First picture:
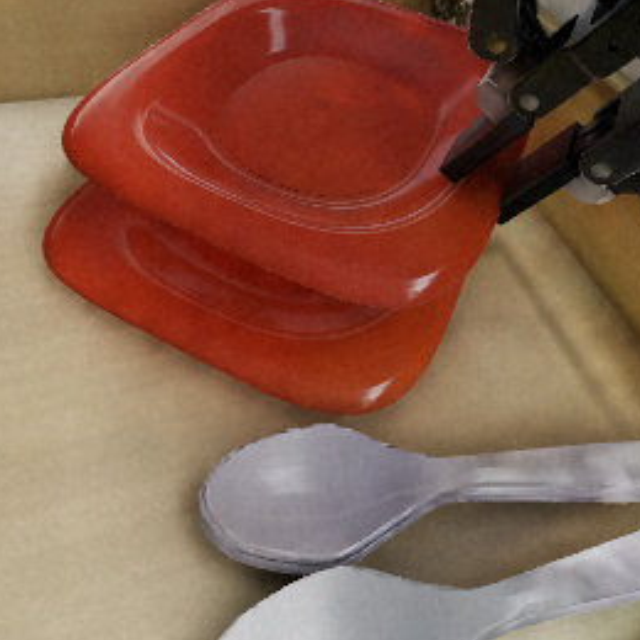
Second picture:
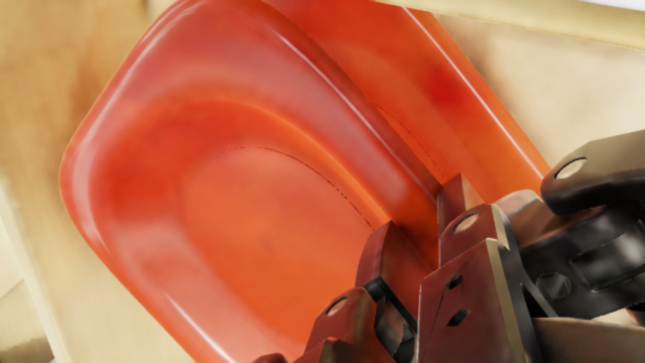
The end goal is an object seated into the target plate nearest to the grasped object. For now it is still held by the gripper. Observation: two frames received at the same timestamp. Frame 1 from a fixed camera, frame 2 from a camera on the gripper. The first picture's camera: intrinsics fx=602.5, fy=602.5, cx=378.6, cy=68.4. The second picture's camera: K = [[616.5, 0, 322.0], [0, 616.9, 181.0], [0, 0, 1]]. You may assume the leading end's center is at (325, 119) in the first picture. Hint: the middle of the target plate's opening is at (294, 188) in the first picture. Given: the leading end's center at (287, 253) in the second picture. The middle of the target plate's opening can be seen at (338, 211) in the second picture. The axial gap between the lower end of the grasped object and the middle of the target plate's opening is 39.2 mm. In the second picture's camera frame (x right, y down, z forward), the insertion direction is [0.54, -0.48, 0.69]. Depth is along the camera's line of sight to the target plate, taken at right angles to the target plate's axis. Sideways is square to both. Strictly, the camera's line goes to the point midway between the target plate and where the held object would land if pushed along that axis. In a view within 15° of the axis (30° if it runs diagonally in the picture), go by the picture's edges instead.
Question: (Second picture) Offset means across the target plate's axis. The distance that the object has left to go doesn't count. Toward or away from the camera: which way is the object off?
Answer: Toward the camera
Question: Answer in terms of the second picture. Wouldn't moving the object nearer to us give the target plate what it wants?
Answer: No
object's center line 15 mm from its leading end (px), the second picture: (261, 283)
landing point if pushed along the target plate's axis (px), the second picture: (347, 194)
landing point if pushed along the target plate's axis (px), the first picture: (318, 191)
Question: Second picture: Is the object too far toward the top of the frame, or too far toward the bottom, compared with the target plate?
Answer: Too far toward the top
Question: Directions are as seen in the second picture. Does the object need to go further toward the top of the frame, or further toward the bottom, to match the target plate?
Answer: Further toward the bottom
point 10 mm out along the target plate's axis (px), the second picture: (324, 225)
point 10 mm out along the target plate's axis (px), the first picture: (295, 171)
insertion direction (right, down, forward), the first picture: [-0.12, 0.84, 0.53]
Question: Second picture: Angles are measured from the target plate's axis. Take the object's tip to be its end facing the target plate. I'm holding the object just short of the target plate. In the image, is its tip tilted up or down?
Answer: Up
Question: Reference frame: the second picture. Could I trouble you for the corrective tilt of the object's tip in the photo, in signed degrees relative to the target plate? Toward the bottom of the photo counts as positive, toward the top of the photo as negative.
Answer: +4.4°
